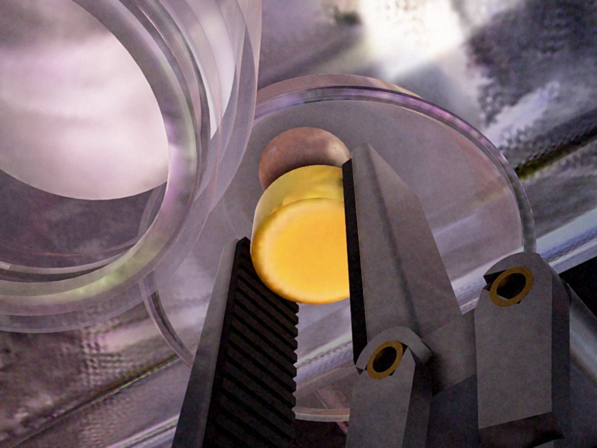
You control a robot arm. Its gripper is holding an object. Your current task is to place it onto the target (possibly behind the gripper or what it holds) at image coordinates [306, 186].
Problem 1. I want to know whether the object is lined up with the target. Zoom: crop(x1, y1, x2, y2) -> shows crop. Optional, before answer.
crop(220, 120, 410, 310)
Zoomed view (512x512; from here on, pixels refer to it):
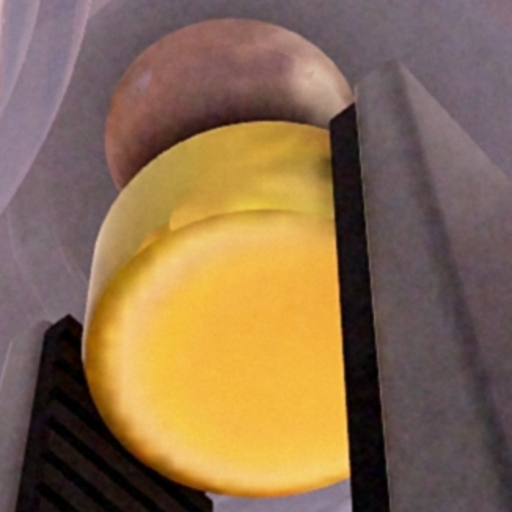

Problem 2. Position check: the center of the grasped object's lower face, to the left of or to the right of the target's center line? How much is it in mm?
2.0 mm right

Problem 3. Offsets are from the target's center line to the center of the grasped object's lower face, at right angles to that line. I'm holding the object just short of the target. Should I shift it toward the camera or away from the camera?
I should shift it toward the camera.

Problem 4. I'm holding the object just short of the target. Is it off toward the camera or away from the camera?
It's off away from the camera.

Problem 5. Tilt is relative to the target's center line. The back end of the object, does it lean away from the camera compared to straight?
Yes

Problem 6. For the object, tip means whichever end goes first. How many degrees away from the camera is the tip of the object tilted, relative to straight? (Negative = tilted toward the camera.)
-6.3°

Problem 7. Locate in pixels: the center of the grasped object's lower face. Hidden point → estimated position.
(262, 269)

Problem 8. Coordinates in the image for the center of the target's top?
(234, 178)

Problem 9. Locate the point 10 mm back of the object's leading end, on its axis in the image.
(266, 335)

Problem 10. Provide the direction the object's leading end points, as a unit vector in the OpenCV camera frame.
[-0.02, -0.58, 0.82]

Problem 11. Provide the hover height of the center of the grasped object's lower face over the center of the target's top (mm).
5.6

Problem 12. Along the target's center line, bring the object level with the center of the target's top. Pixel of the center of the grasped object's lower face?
(260, 240)

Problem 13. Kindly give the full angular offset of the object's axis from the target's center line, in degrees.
6.3

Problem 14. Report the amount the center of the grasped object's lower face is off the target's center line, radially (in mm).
7.0
